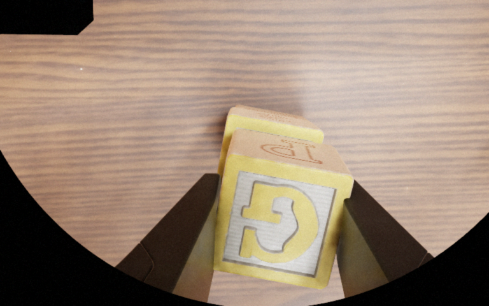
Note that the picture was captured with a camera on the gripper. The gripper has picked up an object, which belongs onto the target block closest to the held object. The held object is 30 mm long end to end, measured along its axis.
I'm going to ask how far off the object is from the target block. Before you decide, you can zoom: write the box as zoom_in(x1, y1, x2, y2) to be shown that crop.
zoom_in(140, 20, 400, 280)
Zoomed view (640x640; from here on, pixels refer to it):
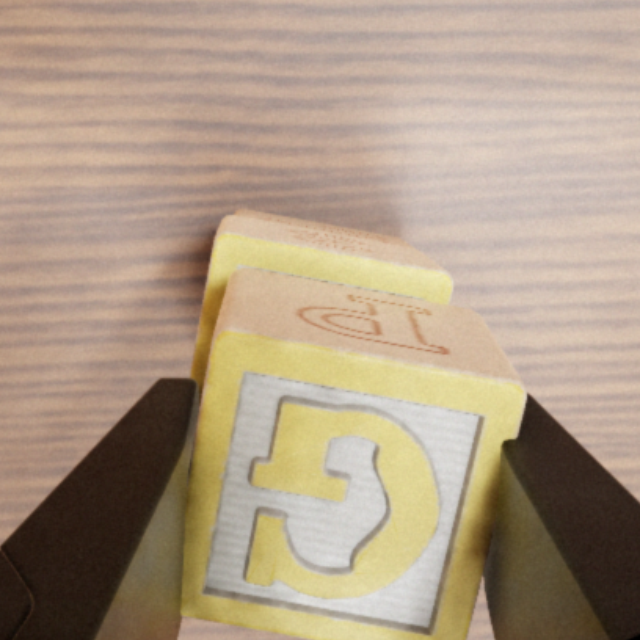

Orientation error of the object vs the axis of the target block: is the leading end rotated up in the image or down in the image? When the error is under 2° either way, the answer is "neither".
Up

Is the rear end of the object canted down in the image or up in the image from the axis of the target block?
Down

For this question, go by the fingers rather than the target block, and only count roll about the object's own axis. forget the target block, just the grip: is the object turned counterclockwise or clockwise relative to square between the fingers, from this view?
clockwise

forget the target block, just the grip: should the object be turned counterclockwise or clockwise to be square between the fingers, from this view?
counterclockwise

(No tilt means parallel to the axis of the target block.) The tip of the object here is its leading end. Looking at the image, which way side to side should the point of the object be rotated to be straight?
Left

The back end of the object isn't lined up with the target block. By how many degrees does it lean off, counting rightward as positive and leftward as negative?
-2°

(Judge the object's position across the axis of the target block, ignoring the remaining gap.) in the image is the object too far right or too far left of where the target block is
too far right

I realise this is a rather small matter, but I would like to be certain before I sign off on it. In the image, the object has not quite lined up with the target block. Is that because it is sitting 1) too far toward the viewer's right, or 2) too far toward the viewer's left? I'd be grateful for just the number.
1

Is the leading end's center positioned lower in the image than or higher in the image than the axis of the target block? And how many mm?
4 mm lower

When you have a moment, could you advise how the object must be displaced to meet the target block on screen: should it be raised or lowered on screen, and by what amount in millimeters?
Raised, 4 mm
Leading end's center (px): (333, 407)
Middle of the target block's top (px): (313, 370)
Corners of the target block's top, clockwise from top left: (214, 227), (459, 272), (409, 507), (172, 465)
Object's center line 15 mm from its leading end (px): (336, 450)
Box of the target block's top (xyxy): [172, 227, 459, 507]
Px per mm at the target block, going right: 8.1
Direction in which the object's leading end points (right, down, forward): [0.03, -0.24, 0.97]
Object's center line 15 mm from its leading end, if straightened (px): (341, 439)
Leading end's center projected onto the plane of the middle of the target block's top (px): (330, 398)
